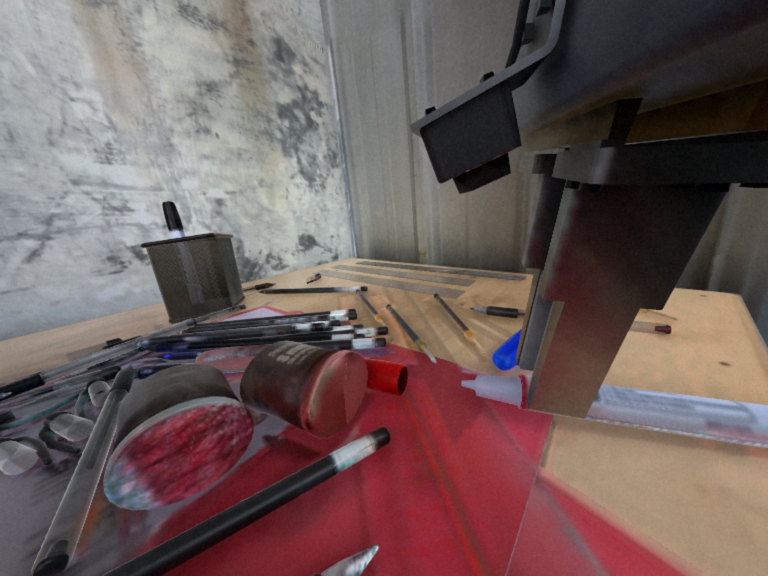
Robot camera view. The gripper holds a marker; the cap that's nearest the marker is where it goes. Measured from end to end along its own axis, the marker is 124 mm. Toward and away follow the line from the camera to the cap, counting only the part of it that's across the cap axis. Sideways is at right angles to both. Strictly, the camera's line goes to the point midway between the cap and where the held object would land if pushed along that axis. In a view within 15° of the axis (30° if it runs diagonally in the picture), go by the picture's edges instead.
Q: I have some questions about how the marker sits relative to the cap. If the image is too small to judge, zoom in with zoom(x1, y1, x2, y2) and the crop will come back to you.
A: zoom(350, 270, 550, 470)
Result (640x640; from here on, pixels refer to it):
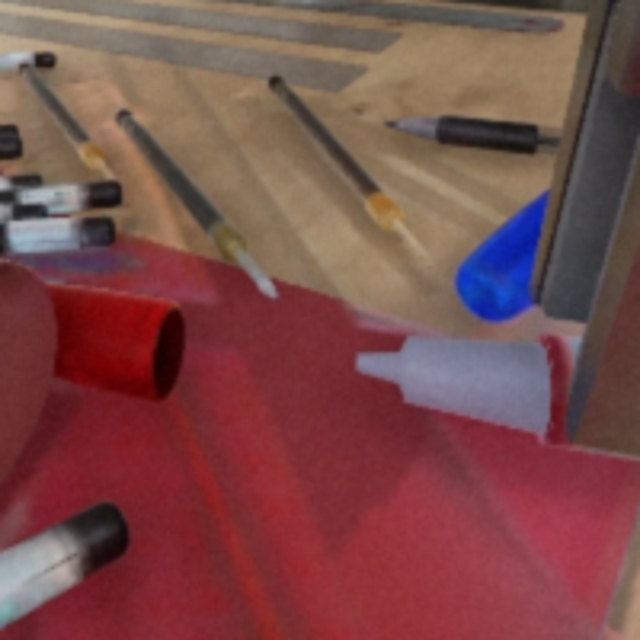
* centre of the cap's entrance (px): (169, 352)
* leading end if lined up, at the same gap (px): (357, 391)
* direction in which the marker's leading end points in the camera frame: [-0.96, -0.05, 0.28]
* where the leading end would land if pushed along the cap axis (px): (167, 324)
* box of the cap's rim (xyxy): [153, 309, 184, 396]
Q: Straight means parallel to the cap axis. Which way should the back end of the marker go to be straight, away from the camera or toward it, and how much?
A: Toward the camera, 8.5 degrees.
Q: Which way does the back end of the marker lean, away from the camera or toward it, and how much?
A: Away from the camera, 8.5 degrees.
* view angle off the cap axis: 71.0°
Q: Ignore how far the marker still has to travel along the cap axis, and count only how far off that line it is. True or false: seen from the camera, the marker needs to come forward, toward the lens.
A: False
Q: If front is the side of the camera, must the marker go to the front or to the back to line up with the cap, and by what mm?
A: To the back, 3.3 mm.
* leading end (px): (357, 362)
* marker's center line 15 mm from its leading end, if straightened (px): (468, 384)
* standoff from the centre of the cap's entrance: 29.7 mm
